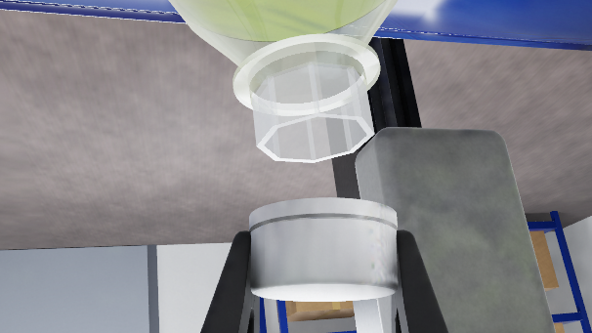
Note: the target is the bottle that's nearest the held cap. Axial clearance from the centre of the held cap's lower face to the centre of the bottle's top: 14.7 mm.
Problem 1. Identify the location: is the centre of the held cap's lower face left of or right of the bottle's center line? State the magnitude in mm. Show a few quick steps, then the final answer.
Leading end at [322, 217], bottle at [315, 140]
Gap along the axis ≈ 14.7 mm
Pushed straight on, it lands at [313, 154]
Its miss has a component of 3.3 px left
Scale that way ≈ 4.67 px/mm
Offset = 3.3 / 4.67 = 0.7 mm
Final answer: 0.7 mm left
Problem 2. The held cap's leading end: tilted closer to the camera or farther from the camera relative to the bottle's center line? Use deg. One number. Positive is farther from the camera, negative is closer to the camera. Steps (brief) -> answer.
If it were straight, the held cap would be seen about 73° from end-on
It's seen about 76° from end-on
Its rear end leans 76 - 73 = 3° farther from the camera, so its leading end points closer to the camera
Final answer: -3
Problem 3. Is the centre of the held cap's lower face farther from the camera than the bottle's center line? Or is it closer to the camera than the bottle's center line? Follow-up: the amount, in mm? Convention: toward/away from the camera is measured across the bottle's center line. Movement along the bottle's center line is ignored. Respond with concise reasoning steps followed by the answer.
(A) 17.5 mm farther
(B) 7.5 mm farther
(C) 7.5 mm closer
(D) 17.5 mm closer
Leading end at [322, 217], bottle at [315, 140]
Gap along the axis ≈ 14.7 mm
Pushed straight on, it lands at [313, 154]
Its miss has a component of 13.9 px farther from the camera
Scale that way ≈ 1.85 px/mm
Offset = 13.9 / 1.85 = 7.5 mm
Final answer: B
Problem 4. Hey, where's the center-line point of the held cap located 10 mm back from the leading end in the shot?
[323, 264]
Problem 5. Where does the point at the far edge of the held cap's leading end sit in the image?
[325, 233]
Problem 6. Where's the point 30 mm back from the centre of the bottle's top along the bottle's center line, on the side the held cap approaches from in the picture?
[335, 282]
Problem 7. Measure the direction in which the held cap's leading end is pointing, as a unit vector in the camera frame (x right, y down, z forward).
[0.00, -0.95, 0.31]
